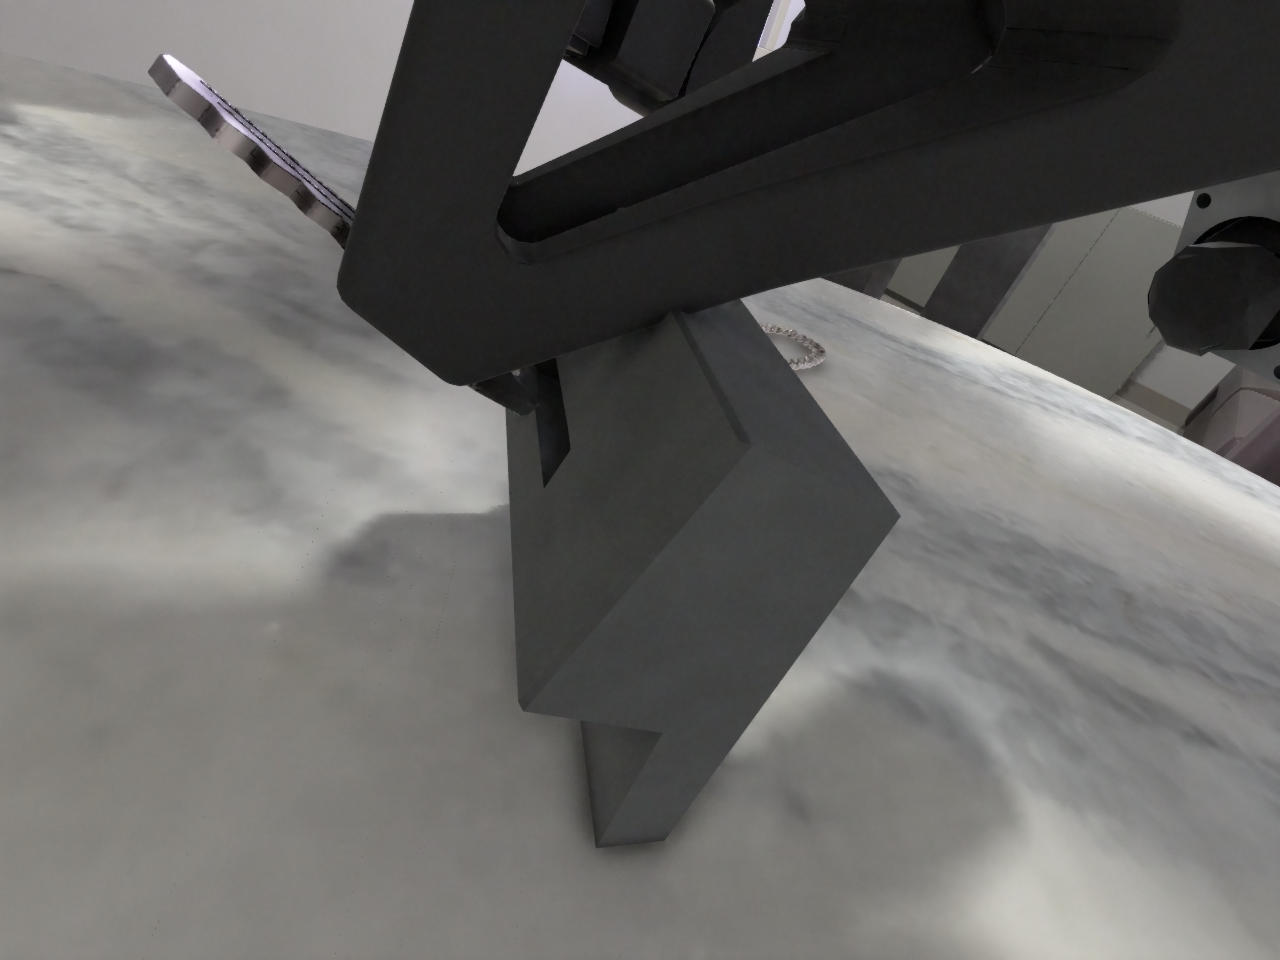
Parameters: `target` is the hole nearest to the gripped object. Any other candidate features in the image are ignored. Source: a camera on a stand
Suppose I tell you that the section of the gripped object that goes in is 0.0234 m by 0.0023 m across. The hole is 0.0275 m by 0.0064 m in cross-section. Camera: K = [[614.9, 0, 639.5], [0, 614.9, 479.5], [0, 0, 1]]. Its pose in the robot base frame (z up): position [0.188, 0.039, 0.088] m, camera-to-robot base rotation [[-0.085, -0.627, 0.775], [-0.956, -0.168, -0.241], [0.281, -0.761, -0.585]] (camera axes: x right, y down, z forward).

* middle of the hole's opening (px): [548, 402]
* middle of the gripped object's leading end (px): [533, 384]
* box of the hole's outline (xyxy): [530, 332, 571, 489]
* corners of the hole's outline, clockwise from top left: [551, 332], [571, 448], [543, 489], [530, 368]
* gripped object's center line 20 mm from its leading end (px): [404, 273]
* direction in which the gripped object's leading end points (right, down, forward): [0.62, 0.53, 0.58]
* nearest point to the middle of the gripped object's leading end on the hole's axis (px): [535, 396]
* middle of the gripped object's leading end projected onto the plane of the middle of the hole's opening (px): [546, 389]
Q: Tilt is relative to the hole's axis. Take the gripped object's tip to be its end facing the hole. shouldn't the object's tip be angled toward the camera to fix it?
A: yes
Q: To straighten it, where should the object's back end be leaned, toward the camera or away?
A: It should be leaned away from the camera.
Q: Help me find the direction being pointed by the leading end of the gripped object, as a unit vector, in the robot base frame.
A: [0.06, -0.82, -0.57]
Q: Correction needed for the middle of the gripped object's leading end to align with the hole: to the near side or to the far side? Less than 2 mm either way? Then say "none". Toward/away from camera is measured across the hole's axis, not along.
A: near side
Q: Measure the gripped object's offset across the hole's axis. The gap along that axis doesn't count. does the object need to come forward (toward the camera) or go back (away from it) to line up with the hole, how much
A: forward, 2.8 mm
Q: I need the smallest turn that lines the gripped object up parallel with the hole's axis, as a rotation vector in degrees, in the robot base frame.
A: [-17, -2, 1]
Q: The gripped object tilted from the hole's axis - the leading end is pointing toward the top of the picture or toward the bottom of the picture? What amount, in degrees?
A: 16° down
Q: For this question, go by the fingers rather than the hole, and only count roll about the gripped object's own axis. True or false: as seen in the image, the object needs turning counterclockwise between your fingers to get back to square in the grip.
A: True
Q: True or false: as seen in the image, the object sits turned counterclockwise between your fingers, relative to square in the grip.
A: False
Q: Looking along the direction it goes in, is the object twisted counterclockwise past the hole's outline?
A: Yes.
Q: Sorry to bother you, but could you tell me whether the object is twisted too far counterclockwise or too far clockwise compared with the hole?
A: Counterclockwise
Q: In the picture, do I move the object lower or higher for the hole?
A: Move it lower in the picture.
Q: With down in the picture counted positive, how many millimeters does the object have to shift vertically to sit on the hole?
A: 1.4 mm
